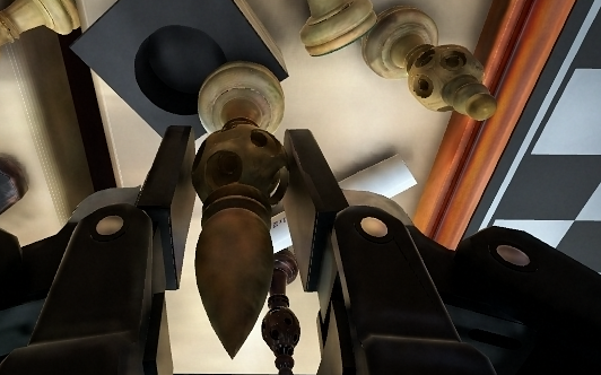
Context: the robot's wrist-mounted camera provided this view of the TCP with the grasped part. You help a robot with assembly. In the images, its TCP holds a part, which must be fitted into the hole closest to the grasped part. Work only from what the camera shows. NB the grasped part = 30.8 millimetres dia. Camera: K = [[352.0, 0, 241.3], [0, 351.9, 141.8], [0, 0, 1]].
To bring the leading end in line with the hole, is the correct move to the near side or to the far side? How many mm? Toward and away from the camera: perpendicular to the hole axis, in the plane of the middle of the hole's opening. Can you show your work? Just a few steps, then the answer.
Leading end at [241, 100], hole at [181, 73]
Gap along the axis ≈ 1.2 mm
Pushed straight in, it lands at [241, 98]
Its miss has a component of 13.0 px to the far side
Scale that way ≈ 2.58 px/mm
Offset = 13.0 / 2.58 = 5.0 mm
=> near side, 5.0 mm

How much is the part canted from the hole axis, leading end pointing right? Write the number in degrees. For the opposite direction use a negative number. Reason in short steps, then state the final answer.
Leading end at [241, 100]
50 mm back along its center line: [240, 187]
If it were straight, that would be at [240, 187]
The difference has a component of 0.6 px right
At about 4.07 px/mm, that's 0.6 / 4.07 = 0.1 mm
Its tail end leans asin(0.1 / 50) = 0° that way
=> 0

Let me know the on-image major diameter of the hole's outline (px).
97 px

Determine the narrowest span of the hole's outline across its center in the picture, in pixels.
87 px

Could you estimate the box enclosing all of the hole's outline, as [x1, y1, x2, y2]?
[134, 25, 228, 115]

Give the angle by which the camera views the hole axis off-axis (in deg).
23°

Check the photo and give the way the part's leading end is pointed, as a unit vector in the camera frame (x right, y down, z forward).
[0.00, -0.53, 0.85]

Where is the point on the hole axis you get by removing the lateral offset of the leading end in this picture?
[181, 74]
